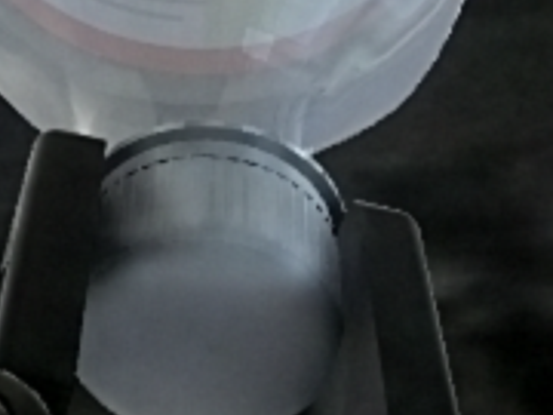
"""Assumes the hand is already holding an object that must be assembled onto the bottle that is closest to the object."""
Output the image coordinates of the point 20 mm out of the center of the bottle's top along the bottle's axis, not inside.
(189, 290)
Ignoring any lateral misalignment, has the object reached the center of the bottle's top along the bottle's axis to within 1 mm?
No
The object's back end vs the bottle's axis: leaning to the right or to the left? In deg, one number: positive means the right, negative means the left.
-1
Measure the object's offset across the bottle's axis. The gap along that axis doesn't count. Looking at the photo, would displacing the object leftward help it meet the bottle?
Yes
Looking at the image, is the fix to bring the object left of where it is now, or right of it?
The fix is to bring it left.
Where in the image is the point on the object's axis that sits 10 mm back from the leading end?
(204, 298)
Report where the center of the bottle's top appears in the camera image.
(193, 143)
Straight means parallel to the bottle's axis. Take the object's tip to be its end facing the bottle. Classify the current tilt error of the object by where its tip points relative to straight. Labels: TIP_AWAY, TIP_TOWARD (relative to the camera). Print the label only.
TIP_AWAY
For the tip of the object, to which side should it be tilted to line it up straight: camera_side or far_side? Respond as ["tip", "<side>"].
["tip", "camera_side"]
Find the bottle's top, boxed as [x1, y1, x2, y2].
[81, 58, 306, 221]
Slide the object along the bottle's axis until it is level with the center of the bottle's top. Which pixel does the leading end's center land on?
(209, 144)
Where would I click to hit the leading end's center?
(207, 230)
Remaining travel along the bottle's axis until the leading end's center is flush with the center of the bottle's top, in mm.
12.1 mm
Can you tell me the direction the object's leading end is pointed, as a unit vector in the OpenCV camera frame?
[0.05, -0.56, 0.83]
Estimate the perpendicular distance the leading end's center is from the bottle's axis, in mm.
1.6
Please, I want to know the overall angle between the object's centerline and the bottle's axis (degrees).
7
